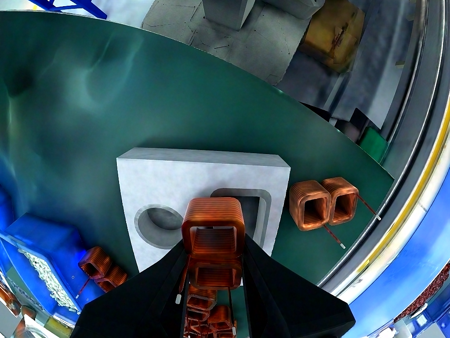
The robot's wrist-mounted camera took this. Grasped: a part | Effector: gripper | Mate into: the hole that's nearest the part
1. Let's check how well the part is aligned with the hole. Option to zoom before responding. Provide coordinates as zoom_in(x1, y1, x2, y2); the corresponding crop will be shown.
zoom_in(120, 120, 310, 310)
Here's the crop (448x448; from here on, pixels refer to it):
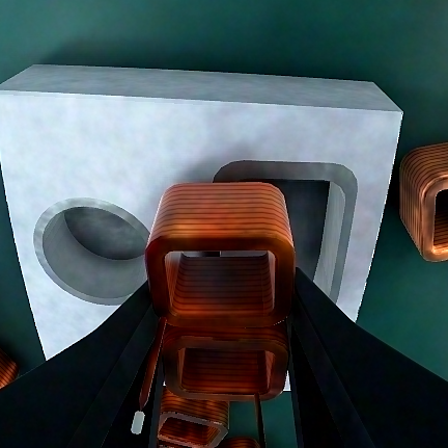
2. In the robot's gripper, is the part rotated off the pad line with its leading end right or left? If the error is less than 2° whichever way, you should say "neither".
neither
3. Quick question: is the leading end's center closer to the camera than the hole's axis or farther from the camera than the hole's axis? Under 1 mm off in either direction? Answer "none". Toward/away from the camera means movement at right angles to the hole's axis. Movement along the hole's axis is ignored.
closer
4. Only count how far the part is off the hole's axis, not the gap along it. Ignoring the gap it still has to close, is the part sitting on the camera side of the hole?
Yes
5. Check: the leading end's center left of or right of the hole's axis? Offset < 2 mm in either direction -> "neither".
left
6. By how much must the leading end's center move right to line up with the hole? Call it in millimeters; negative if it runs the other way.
14
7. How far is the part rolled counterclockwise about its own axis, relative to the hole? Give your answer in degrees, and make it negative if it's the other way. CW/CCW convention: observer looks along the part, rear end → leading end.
3
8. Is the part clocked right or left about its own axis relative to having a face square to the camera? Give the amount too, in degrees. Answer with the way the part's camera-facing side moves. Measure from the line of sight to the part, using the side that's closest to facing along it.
left, 3°
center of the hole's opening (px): (277, 268)
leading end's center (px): (225, 272)
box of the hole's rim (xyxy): [216, 175, 351, 336]
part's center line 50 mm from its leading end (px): (220, 439)
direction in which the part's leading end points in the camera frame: [-0.02, -0.33, 0.94]
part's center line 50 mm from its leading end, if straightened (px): (220, 439)
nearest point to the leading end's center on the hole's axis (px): (279, 281)
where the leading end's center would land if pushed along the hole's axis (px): (226, 259)
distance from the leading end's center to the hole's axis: 14 mm
